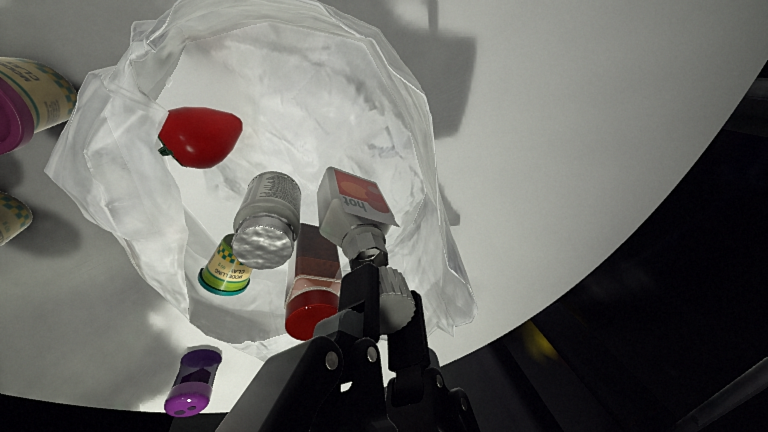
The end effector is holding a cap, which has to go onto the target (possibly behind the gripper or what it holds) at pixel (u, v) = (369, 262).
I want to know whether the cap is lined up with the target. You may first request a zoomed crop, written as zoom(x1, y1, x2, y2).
zoom(310, 220, 430, 340)
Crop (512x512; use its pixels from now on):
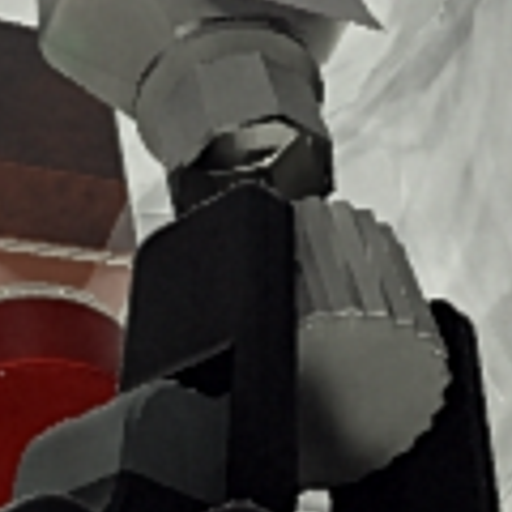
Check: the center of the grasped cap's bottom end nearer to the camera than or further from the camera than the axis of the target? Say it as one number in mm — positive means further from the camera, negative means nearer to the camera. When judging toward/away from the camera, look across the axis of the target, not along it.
-5.3
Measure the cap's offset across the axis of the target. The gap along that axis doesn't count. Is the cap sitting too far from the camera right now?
No
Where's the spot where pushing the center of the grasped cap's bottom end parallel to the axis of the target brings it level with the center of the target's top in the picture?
(246, 159)
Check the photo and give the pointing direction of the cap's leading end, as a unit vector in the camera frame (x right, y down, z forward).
[-0.24, -0.50, 0.83]
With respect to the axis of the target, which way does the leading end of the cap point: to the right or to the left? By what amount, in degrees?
0.2 deg right
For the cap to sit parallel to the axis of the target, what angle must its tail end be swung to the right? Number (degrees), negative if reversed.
+0.2
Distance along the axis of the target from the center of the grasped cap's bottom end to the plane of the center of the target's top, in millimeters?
26.6 mm
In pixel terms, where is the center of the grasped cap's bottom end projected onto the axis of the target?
(294, 317)
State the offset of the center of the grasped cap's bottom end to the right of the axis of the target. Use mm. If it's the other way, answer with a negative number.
-0.1
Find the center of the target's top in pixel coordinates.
(254, 183)
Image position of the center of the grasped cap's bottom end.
(286, 292)
